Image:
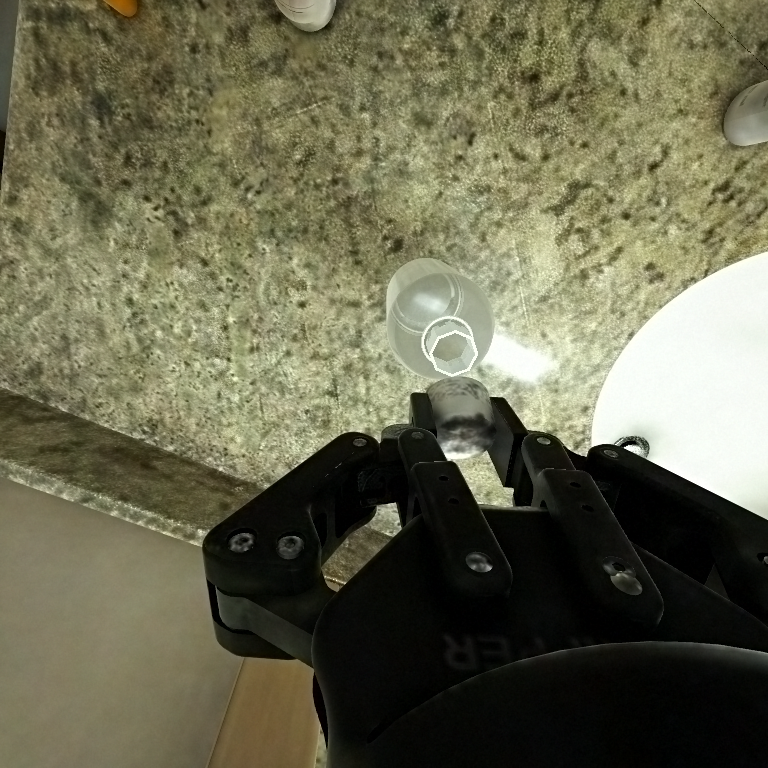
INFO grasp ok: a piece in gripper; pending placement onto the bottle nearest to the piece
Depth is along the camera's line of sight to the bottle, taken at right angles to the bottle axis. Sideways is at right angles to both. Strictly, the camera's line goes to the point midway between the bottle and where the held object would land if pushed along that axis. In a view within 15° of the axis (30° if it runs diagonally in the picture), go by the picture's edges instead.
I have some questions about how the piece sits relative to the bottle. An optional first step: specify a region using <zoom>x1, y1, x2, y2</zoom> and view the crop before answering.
<zoom>380, 290, 570, 480</zoom>
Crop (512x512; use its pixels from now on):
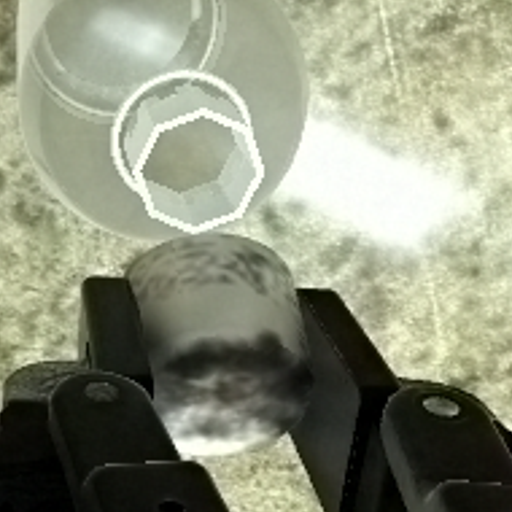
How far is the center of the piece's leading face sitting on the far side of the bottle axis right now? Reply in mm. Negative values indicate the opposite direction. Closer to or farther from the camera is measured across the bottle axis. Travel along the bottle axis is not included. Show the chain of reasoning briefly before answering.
Leading end at (204, 297), bottle at (198, 172)
Gap along the axis ≈ 22.1 mm
Pushed straight on, it lands at (184, 248)
Its miss has a component of 63.7 px further from the camera
Scale that way ≈ 5.21 px/mm
Offset = 63.7 / 5.21 = 12.2 mm
Final answer: 12.2
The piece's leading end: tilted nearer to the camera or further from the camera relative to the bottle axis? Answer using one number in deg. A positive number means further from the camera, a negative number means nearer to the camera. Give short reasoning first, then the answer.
If it were straight, the piece would be seen about 26° from end-on
It's seen about 46° from end-on
Its back end leans 46 - 26 = 20° further from the camera, so its leading end points nearer to the camera
Final answer: -20
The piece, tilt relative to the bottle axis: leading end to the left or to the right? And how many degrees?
11° right
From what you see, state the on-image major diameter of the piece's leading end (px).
178
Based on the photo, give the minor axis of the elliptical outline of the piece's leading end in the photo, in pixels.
122
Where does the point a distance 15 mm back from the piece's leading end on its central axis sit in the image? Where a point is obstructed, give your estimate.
(214, 368)
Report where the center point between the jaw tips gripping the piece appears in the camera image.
(203, 333)
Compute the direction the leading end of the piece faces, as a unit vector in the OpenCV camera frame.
[0.03, -0.69, 0.73]
